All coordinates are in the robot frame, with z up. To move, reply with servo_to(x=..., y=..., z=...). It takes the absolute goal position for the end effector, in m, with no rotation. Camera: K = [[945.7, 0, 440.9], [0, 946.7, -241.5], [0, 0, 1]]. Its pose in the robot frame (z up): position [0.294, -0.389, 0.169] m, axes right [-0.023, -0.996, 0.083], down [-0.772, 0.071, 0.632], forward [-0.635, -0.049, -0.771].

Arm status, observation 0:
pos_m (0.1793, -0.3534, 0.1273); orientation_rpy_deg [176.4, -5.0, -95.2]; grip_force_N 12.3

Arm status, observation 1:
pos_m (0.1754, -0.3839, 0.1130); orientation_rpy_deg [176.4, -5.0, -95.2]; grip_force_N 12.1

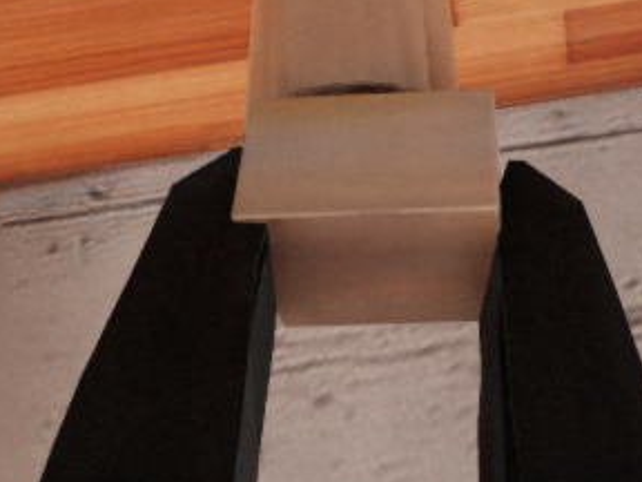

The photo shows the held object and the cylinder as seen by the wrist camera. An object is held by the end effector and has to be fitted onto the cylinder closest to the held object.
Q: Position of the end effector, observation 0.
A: (0.1793, -0.3534, 0.1273)

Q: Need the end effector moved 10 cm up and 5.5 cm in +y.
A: servo_to(x=0.1754, y=-0.3289, z=0.2130)

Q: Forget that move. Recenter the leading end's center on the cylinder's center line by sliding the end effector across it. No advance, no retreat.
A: servo_to(x=0.1740, y=-0.3796, z=0.1130)
